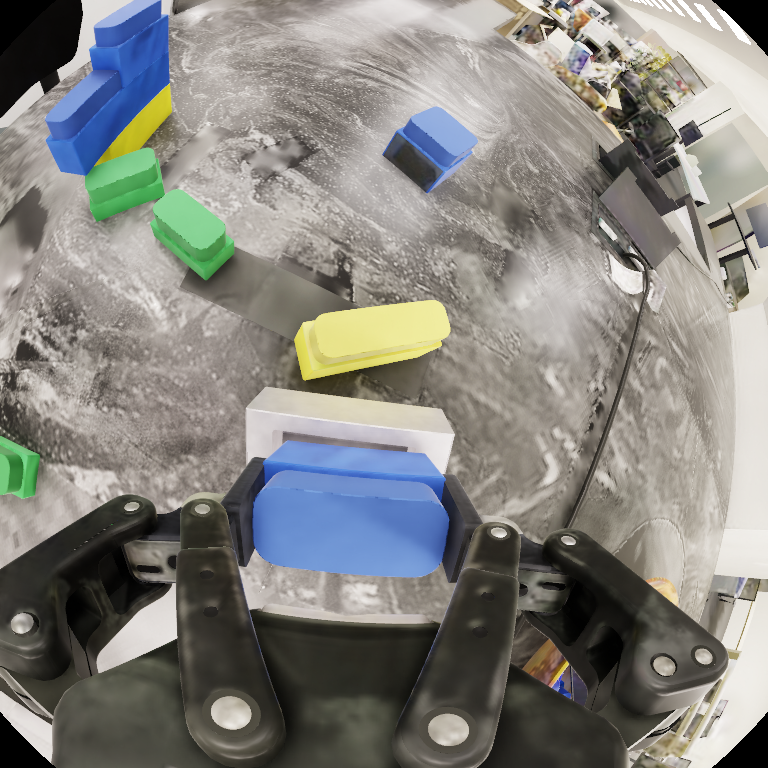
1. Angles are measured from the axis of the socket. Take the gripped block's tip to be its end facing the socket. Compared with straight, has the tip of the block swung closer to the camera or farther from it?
farther
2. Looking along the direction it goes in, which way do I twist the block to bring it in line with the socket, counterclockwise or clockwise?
Twist it 2° clockwise.
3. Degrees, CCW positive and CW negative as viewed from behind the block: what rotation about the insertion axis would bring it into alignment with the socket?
-2°
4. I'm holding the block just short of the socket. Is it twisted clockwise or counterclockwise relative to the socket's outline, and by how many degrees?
Counterclockwise, 2 degrees.
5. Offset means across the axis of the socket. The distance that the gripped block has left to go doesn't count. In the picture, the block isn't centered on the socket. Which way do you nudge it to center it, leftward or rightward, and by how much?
Leftward, 6.2 mm
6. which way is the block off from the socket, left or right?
right
